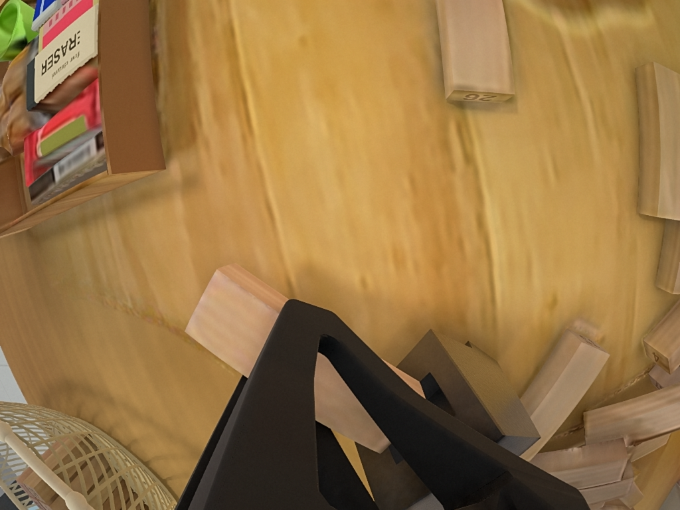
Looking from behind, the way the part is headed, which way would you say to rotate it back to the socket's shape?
Clockwise.
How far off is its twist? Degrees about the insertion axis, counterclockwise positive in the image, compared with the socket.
+8
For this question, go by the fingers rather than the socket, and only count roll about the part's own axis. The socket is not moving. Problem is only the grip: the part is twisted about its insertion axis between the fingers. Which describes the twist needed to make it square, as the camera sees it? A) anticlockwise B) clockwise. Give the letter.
B
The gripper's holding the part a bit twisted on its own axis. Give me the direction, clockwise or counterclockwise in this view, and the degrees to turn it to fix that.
Clockwise, 13°
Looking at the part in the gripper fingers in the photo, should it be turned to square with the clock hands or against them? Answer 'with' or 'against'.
with
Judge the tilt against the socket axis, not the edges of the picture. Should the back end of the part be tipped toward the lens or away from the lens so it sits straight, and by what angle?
Toward the lens, 21°
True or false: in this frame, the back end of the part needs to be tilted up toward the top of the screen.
False
